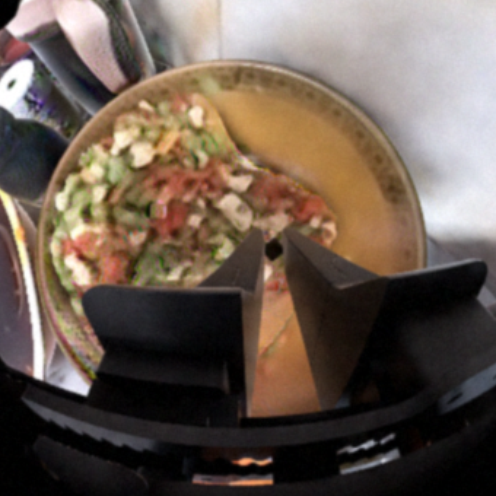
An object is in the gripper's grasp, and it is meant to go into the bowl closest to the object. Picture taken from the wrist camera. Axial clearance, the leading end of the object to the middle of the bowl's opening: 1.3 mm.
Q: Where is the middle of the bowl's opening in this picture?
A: (226, 250)
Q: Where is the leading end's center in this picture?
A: (271, 250)
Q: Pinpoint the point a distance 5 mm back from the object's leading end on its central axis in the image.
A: (273, 249)
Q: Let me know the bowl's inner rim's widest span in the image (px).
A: 376
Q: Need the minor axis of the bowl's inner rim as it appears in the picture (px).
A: 371
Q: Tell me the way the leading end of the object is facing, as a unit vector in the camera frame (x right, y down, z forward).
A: [-0.02, 0.29, 0.96]
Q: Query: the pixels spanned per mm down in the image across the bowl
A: 2.3
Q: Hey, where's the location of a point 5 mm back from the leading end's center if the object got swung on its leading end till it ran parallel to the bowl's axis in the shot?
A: (273, 250)
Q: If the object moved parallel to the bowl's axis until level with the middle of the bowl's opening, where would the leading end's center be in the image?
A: (271, 250)
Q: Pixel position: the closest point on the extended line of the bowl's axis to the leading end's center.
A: (226, 250)
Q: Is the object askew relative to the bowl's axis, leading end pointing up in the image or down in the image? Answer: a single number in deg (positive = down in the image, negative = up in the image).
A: 6
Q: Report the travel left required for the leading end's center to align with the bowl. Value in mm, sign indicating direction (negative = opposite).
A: 20.0
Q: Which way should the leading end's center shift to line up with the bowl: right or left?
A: Left
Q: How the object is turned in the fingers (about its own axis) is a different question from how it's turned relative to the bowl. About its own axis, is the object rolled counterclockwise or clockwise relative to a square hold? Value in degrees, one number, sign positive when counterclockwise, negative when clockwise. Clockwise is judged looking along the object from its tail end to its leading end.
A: 34
